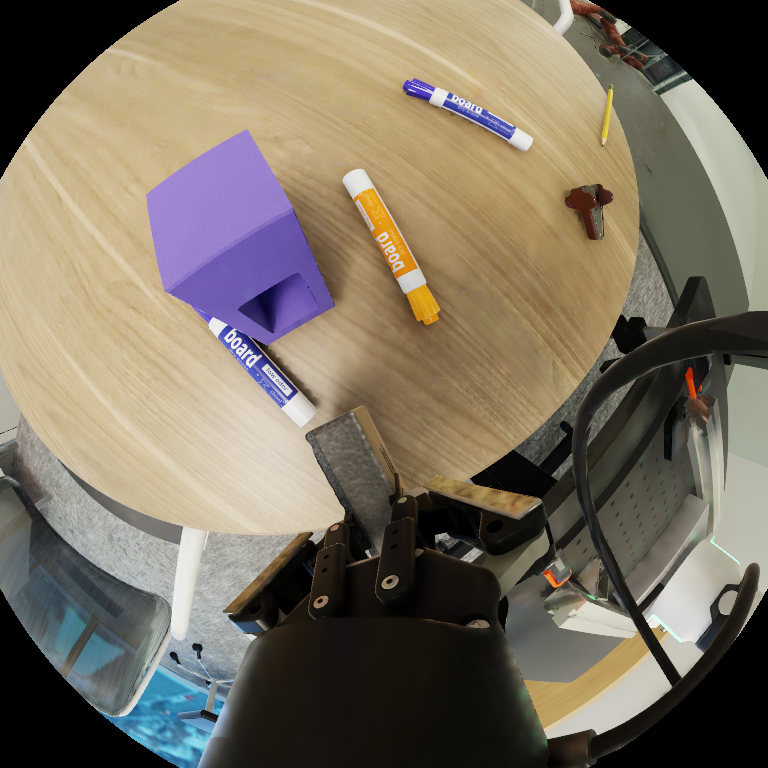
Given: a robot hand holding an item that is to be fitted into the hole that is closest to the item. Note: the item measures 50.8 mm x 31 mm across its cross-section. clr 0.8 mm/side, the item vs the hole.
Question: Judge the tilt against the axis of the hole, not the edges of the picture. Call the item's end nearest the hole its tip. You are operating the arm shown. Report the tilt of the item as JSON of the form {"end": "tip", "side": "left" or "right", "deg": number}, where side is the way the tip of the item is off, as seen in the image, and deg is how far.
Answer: {"end": "tip", "side": "right", "deg": 2.7}
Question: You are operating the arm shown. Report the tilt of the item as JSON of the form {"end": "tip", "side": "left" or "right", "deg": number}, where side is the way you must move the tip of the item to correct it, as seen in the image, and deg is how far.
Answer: {"end": "tip", "side": "left", "deg": 2.7}
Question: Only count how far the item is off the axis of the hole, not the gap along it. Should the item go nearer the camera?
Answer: Yes
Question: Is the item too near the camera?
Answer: No
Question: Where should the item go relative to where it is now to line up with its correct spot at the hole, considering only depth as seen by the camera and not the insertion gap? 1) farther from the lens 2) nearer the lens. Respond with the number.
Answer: 2
